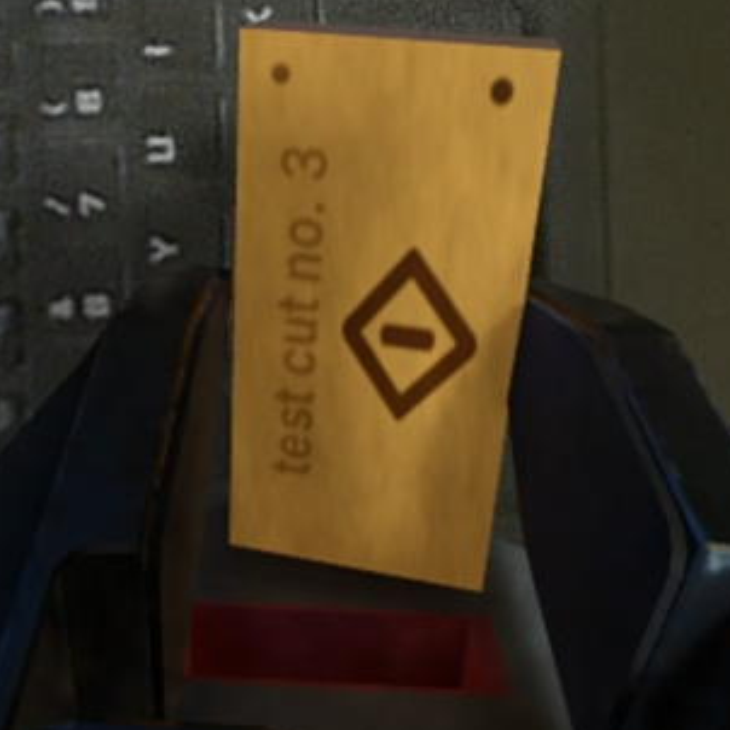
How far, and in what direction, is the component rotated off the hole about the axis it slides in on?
11 degrees clockwise
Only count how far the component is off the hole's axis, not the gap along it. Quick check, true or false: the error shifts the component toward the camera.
False
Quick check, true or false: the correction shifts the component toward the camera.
True
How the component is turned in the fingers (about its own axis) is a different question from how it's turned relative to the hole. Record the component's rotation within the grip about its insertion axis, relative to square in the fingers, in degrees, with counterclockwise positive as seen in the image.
-11°
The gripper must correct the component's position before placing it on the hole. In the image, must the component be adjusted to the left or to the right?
To the left
